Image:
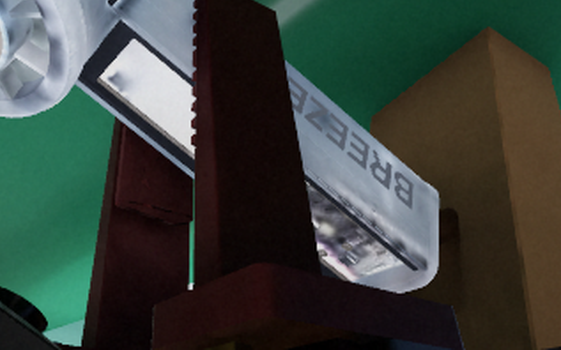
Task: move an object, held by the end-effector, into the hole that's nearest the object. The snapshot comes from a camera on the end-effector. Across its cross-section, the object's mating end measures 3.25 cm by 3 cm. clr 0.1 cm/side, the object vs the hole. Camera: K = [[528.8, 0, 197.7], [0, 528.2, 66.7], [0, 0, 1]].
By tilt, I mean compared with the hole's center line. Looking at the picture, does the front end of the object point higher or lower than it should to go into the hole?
lower
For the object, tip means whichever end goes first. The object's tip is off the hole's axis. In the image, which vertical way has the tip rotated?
Down
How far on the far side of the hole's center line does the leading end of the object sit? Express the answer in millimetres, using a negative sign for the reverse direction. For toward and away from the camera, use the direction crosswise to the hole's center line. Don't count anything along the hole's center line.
0
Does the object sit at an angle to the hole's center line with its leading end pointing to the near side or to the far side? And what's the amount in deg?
far side, 5°
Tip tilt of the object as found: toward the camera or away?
As found, the tip is tilted 5° away from the camera.
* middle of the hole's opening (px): (415, 272)
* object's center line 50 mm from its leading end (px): (263, 136)
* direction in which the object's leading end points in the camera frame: [0.76, 0.64, 0.15]
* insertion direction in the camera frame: [0.83, 0.54, 0.08]
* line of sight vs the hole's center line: 56°
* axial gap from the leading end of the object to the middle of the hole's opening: 9 mm
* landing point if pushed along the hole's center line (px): (420, 262)
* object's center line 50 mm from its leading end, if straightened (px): (247, 151)
